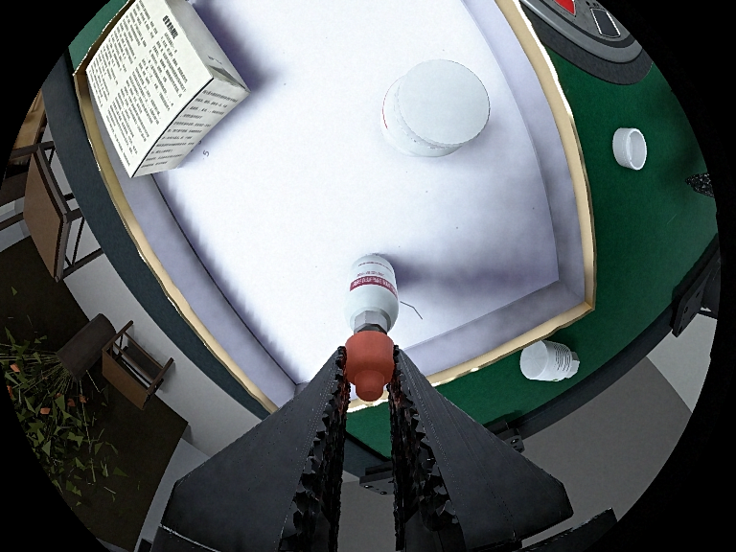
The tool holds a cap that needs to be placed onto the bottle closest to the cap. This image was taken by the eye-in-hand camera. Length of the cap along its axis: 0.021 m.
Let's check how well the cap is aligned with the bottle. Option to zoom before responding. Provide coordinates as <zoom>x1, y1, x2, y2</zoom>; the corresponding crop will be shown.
<zoom>310, 290, 430, 410</zoom>
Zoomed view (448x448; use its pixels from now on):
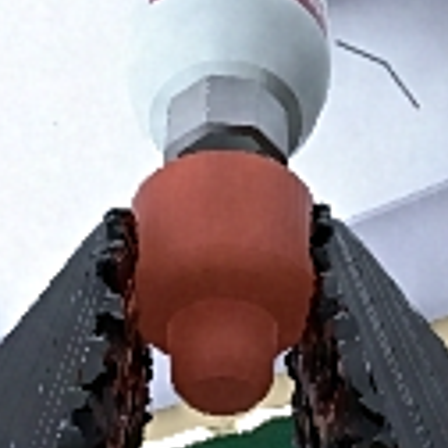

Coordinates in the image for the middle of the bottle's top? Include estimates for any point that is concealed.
[224, 174]

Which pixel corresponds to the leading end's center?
[223, 217]

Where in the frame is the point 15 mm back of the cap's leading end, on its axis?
[222, 340]

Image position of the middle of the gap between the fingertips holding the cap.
[221, 256]

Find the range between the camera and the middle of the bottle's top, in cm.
10.6 cm

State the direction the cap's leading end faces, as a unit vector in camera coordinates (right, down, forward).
[0.01, -0.52, 0.85]

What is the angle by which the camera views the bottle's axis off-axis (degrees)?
39

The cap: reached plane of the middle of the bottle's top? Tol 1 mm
no

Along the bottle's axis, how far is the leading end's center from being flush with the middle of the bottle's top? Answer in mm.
9.2 mm

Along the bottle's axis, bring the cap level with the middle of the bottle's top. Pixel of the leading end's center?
[223, 160]

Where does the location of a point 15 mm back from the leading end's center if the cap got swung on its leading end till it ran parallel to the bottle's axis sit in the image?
[222, 329]

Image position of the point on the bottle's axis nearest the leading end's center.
[224, 232]

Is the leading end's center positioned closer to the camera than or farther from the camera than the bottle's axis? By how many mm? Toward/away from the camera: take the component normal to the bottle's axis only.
2.0 mm closer

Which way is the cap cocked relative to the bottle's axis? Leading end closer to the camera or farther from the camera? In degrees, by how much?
6 degrees closer

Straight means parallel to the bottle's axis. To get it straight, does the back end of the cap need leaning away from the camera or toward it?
Toward the camera
